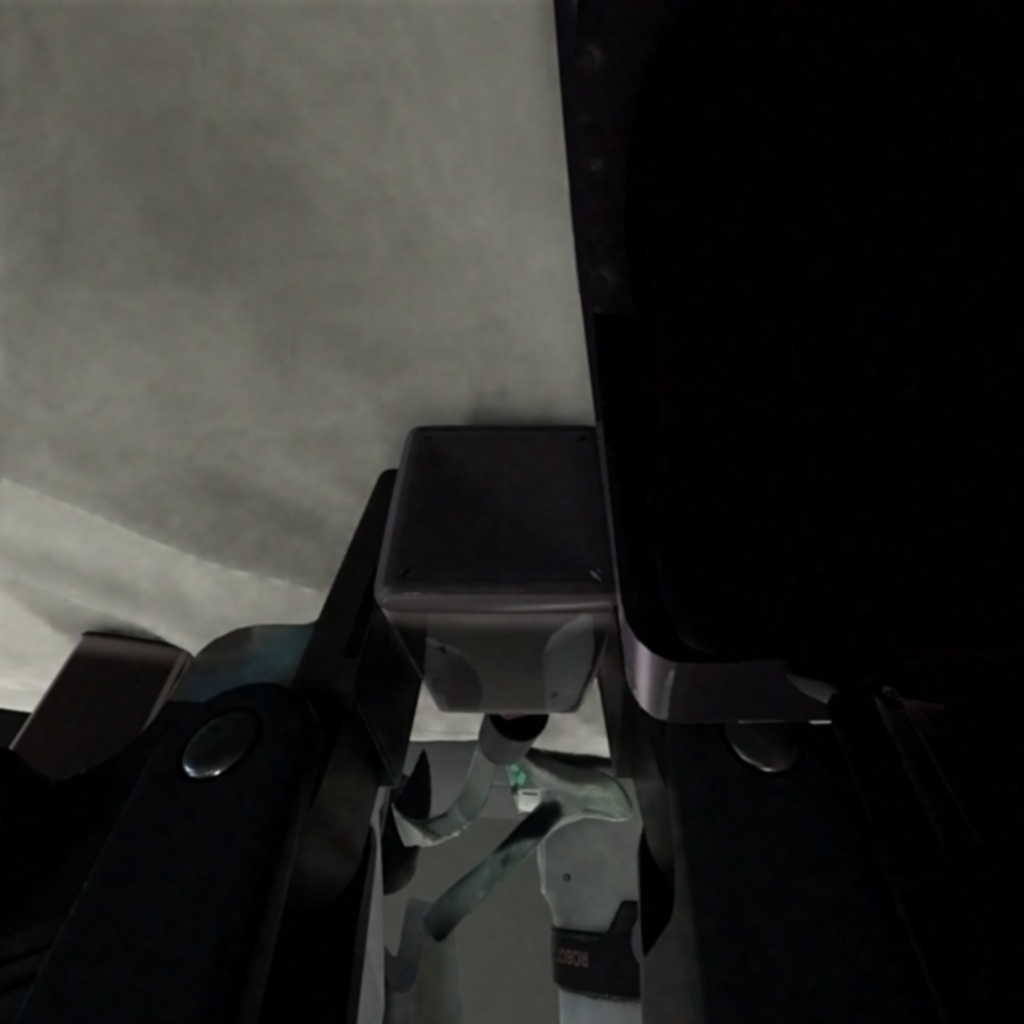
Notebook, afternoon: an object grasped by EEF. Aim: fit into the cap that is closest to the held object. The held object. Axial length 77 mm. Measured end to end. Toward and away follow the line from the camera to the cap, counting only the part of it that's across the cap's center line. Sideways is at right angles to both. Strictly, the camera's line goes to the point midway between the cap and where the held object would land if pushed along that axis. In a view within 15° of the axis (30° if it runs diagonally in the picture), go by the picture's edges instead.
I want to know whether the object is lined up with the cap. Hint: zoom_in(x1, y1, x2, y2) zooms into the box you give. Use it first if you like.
zoom_in(420, 590, 600, 770)
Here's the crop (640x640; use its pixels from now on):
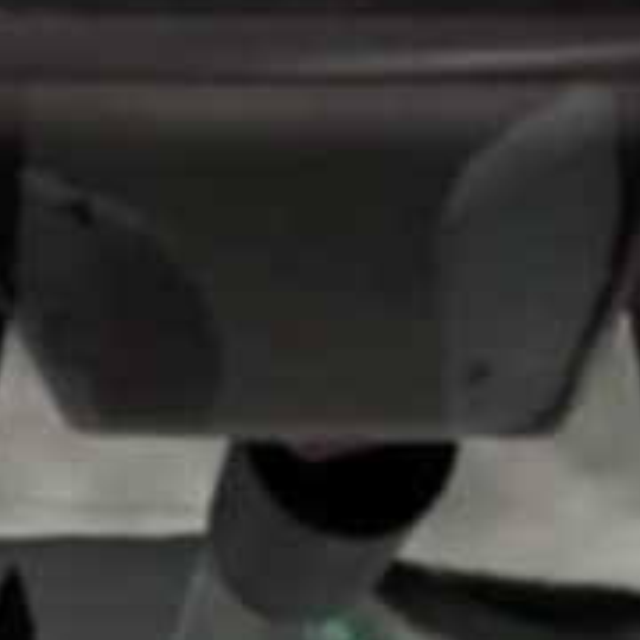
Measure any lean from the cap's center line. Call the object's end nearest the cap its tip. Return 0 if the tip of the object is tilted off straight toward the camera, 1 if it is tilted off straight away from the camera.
1
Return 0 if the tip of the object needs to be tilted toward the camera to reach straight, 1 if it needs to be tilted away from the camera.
0
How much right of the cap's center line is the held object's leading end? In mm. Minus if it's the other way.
-3.5
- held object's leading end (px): (325, 364)
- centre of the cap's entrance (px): (352, 419)
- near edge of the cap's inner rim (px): (310, 508)
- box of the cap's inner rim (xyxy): [260, 325, 443, 520]
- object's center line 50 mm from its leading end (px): (314, 44)
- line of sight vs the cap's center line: 18°
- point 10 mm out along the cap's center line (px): (373, 380)
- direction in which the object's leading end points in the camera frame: [0.01, 0.60, 0.80]
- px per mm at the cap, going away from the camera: 13.3
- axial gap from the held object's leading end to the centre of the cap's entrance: 13.0 mm
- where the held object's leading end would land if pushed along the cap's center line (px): (301, 417)
